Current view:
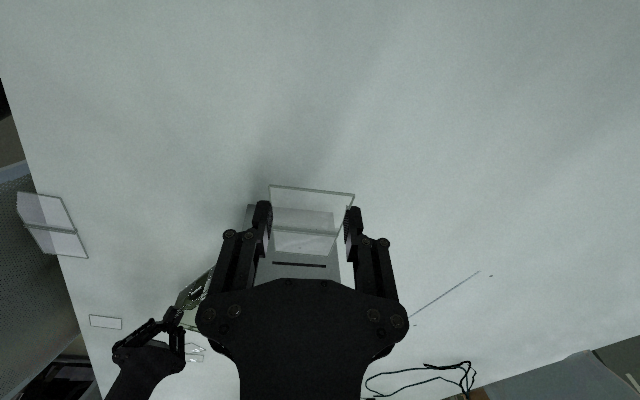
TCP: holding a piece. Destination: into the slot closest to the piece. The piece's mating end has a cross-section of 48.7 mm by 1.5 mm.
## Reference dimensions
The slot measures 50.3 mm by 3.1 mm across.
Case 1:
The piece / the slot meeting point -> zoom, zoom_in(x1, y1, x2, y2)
zoom_in(160, 100, 350, 290)
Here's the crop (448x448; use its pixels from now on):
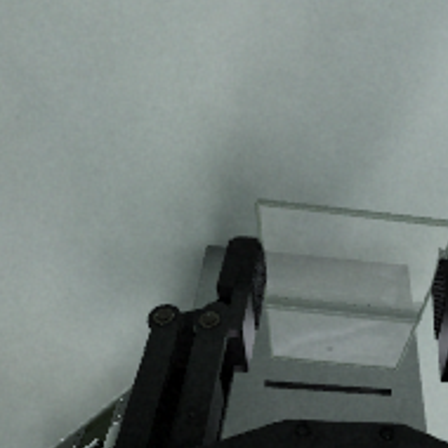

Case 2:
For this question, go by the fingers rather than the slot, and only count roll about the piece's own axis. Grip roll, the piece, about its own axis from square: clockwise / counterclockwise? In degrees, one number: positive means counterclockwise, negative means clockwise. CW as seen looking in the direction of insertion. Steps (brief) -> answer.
Across its leading end, its midline runs from (271, 356) to (397, 368)
Square in the fingers, that would run from (270, 358) to (397, 366)
So it's rolled about 2° clockwise
Answer: -2

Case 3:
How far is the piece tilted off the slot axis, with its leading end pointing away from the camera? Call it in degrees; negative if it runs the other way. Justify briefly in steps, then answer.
If it were straight, the piece would be seen about 36° from end-on
It's seen about 19° from end-on
Its back end leans 36 - 19 = 17° closer to the camera, so its leading end points farther from the camera
Answer: 17

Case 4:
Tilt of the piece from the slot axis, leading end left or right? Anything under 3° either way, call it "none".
none

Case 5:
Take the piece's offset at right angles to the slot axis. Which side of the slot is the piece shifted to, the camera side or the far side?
The far side, 2.5 mm.

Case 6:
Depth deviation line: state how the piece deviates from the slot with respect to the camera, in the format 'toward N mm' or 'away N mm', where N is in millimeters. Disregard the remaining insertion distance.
away 2.5 mm

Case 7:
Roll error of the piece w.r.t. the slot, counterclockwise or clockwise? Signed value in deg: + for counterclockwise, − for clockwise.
-4

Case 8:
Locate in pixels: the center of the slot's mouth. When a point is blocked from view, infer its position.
(328, 388)

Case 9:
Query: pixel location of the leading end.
(334, 362)

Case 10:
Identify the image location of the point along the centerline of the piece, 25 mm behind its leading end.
(338, 339)

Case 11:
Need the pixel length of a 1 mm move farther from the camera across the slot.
2.2

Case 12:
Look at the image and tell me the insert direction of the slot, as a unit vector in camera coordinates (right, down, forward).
[-0.19, 0.72, 0.66]

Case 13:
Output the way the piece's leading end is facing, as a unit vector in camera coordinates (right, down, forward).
[-0.11, 0.50, 0.86]

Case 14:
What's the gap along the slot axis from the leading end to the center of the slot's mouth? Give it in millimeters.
13.6 mm

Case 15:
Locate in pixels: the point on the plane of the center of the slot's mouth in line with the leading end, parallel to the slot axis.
(330, 382)
